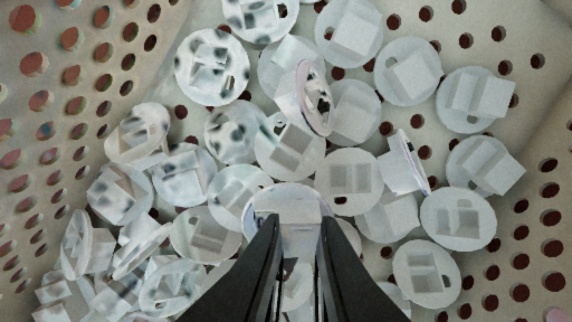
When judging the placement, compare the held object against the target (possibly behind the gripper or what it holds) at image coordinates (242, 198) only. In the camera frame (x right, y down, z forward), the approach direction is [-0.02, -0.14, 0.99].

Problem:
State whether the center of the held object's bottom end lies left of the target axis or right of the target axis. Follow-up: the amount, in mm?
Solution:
right, 20 mm
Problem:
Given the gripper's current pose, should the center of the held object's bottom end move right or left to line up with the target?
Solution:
left
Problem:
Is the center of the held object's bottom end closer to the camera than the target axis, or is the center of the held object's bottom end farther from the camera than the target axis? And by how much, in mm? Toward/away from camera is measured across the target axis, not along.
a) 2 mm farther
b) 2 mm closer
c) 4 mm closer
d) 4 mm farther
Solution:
c
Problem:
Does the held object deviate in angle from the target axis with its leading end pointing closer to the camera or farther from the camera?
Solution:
closer
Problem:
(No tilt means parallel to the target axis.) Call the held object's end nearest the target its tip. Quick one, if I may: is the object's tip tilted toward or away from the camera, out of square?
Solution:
Toward
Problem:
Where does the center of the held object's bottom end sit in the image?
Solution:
[287, 219]
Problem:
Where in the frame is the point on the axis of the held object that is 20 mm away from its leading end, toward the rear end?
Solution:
[288, 258]
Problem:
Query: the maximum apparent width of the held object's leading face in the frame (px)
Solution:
89 px
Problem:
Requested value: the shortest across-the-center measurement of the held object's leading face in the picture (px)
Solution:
74 px
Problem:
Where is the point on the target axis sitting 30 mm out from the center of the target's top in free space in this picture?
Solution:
[232, 220]
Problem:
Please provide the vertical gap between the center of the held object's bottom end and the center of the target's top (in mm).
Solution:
31 mm
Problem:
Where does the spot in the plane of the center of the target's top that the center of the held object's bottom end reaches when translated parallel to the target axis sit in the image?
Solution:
[285, 197]
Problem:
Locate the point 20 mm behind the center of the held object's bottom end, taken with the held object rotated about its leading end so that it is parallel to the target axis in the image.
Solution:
[289, 242]
